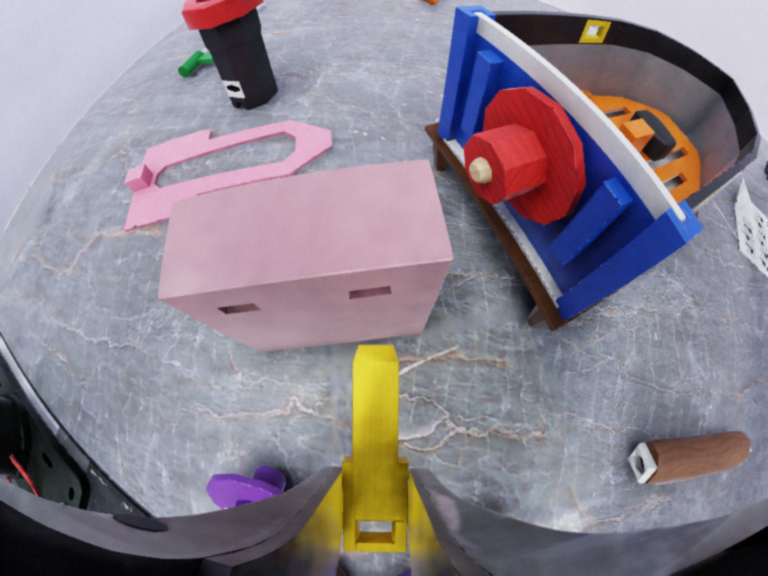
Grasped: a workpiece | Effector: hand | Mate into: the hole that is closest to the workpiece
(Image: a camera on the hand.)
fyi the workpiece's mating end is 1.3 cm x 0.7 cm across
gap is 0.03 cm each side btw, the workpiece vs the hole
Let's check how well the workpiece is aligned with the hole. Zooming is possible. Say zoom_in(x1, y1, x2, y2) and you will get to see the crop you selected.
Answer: zoom_in(210, 220, 530, 540)
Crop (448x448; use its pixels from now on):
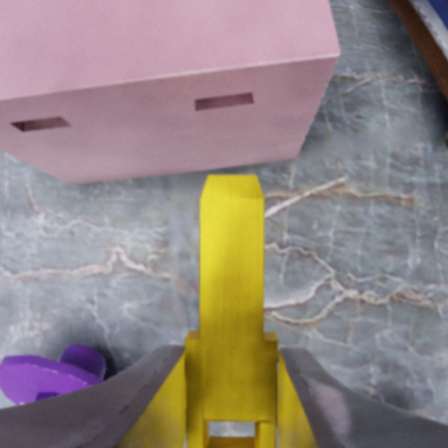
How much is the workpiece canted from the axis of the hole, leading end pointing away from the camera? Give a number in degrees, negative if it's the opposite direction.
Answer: -7.6
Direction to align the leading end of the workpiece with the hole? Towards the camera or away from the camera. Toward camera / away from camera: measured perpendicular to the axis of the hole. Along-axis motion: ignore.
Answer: away
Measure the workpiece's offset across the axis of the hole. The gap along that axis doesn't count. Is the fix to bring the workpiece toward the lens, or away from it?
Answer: Away from the lens, 3.9 mm.
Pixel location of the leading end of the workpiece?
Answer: (232, 175)
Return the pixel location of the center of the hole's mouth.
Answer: (223, 101)
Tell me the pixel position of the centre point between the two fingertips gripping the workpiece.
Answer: (230, 347)
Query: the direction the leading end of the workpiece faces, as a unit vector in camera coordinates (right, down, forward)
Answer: [0.01, -0.98, 0.22]
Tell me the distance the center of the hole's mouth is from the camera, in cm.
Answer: 10.7 cm
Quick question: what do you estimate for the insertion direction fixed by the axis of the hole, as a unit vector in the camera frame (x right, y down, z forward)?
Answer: [-0.13, -0.93, 0.34]
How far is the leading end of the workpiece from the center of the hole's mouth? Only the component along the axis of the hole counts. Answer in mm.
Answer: 17.7 mm
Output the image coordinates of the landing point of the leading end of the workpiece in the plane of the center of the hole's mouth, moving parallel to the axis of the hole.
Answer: (222, 95)
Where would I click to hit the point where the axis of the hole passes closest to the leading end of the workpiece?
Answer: (233, 178)
